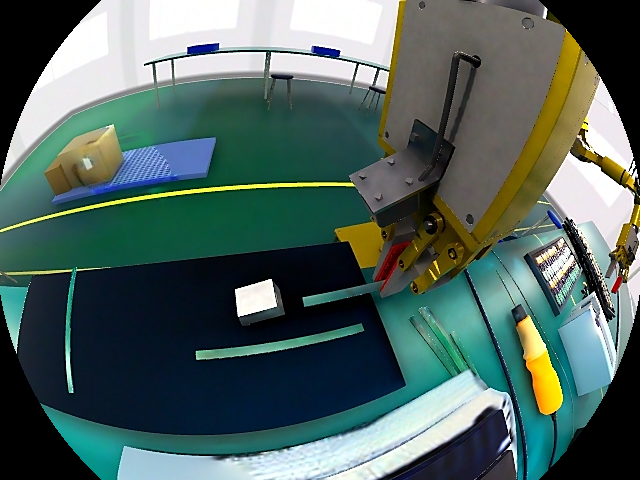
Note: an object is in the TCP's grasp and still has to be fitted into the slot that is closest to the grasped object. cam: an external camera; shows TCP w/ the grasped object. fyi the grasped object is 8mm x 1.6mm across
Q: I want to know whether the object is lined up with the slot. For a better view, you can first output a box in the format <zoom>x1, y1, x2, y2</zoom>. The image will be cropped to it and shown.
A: <zoom>240, 230, 340, 330</zoom>
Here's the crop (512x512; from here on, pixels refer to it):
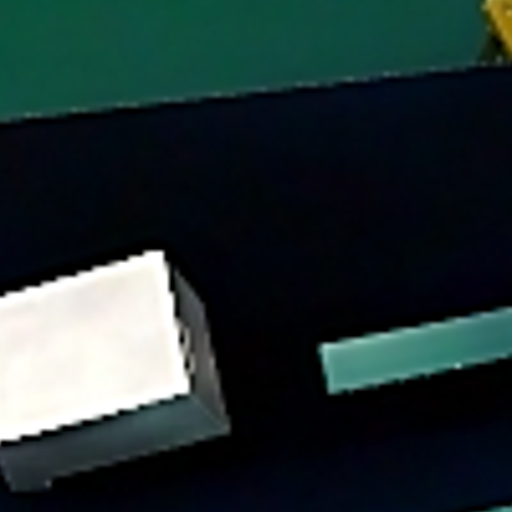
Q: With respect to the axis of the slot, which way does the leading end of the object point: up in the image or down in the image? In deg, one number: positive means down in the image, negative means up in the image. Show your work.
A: Leading end at [323, 369]
30 mm back along its center line: [496, 334]
If it were straight, that would be at [505, 313]
The difference has a component of 20.1 px down in the image
At about 6.12 px/mm, that's 20.1 / 6.12 = 3.3 mm
Its rear end leans asin(3.3 / 30) = 6° that way, so its leading end points up in the image
Answer: -6
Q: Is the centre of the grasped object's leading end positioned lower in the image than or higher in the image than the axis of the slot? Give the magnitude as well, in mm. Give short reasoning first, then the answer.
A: Leading end at [323, 369], slot at [187, 347]
Gap along the axis ≈ 18.8 mm
Pushed straight in, it lands at [211, 402]
Its miss has a component of 59.0 px down in the image
Scale that way ≈ 6.33 px/mm
Offset = 59.0 / 6.33 = 9.3 mm
Answer: lower, 9.3 mm
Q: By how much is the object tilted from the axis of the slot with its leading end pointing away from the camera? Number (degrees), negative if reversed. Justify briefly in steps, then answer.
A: If it were straight, the object would be seen about 84° from end-on
It's seen about 104° from end-on
Its rear end leans 104 - 84 = 20° away from the camera, so its leading end points toward the camera
Answer: -20
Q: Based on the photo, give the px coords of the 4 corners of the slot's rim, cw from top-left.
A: [180, 319], [185, 325], [195, 376], [190, 370]
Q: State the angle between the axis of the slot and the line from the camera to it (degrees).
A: 78°
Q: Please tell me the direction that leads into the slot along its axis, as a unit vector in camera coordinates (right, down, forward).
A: [-0.95, 0.30, -0.05]
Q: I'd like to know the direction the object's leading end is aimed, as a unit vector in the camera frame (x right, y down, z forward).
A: [-0.93, 0.10, -0.35]
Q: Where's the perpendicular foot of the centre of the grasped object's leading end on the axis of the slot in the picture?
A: [302, 314]
